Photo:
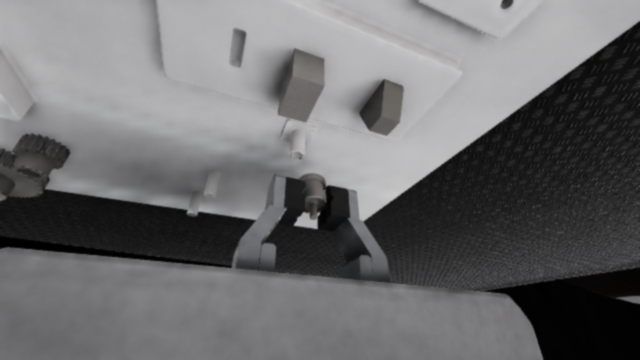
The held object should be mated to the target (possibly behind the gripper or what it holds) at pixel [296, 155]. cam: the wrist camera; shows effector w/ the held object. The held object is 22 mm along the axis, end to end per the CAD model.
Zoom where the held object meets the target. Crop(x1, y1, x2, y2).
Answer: crop(240, 110, 370, 240)
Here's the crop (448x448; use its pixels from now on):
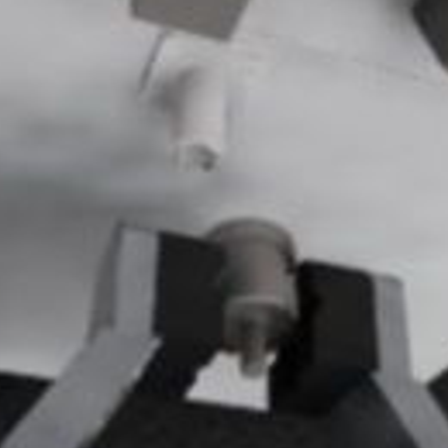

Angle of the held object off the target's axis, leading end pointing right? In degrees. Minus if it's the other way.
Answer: -4

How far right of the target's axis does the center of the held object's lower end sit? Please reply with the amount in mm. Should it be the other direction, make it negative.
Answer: 8.1

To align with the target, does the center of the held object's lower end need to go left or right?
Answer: left

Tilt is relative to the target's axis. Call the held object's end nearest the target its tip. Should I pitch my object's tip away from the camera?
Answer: No.

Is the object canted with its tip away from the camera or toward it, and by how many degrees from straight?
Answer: Tip away from the camera, 13°

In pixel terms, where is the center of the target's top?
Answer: x=196, y=156

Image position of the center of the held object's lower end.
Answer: x=245, y=250

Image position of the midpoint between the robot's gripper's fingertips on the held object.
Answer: x=248, y=262

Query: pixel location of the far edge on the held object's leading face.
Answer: x=243, y=283

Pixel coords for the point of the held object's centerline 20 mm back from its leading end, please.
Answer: x=253, y=358

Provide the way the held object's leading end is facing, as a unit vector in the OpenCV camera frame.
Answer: [-0.07, -0.72, 0.69]

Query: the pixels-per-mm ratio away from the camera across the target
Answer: 3.7

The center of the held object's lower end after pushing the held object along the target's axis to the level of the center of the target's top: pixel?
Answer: x=247, y=157
